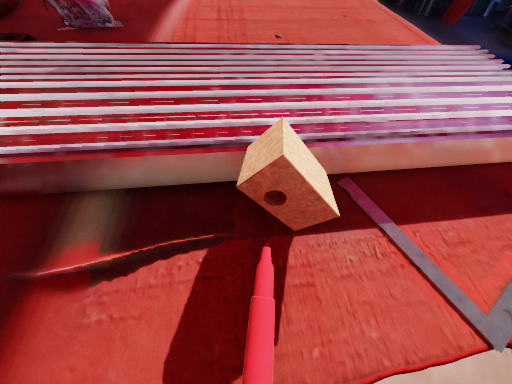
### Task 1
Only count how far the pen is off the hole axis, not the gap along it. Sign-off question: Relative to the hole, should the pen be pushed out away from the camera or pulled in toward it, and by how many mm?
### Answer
In toward the camera, 7.3 mm
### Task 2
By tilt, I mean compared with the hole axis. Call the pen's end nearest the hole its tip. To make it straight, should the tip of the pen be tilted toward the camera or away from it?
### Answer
The tip should be tilted 5.2° away from the camera.
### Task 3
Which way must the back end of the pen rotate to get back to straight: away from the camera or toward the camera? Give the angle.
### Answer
Toward the camera, 5.2°
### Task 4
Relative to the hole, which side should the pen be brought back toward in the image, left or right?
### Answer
Right
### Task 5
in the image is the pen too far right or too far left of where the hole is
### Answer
too far left
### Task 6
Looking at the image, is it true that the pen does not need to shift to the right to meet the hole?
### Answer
No
